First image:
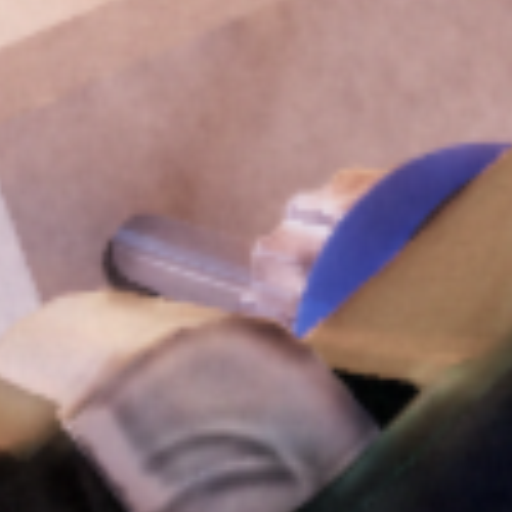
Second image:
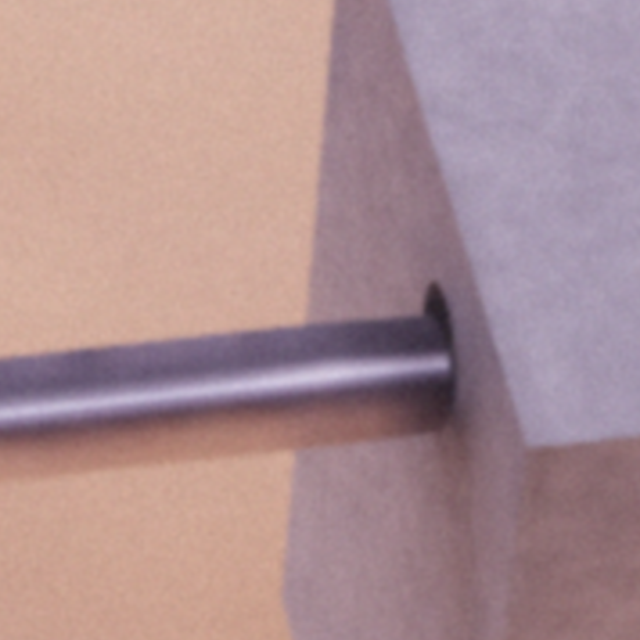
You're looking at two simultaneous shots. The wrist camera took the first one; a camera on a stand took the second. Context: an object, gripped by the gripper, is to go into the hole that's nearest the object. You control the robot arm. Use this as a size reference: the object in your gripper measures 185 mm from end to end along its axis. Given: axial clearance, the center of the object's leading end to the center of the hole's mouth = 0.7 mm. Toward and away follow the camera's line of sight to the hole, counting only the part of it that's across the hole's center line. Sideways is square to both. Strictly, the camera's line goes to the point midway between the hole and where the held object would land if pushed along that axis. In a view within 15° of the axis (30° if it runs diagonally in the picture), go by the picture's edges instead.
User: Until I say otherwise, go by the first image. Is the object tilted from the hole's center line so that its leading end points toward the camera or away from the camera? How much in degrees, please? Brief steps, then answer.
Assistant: Leading end at (145, 247)
30 mm back along its center line: (256, 287)
If it were straight, that would be at (283, 293)
The difference has a component of 26.8 px toward the camera
At about 8.8 px/mm, that's 26.8 / 8.8 = 3.0 mm
Its tail end leans asin(3.0 / 30) = 6° that way, so its leading end points away from the camera
Answer: 6 degrees away
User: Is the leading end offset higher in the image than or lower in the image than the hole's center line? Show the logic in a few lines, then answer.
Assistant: Leading end at (145, 247), hole at (140, 261)
Gap along the axis ≈ 0.7 mm
Pushed straight in, it lands at (142, 246)
Its miss has a component of 14.2 px up in the image
Scale that way ≈ 9.05 px/mm
Offset = 14.2 / 9.05 = 1.6 mm
Answer: higher
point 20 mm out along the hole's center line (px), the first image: (228, 292)
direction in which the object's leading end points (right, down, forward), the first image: [-0.36, 0.04, 0.93]
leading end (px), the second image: (433, 373)
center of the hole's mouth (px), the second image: (440, 348)
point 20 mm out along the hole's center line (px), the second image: (139, 382)
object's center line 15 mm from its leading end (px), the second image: (212, 396)
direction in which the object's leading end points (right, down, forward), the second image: [0.96, -0.10, 0.26]
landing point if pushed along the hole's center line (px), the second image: (444, 372)
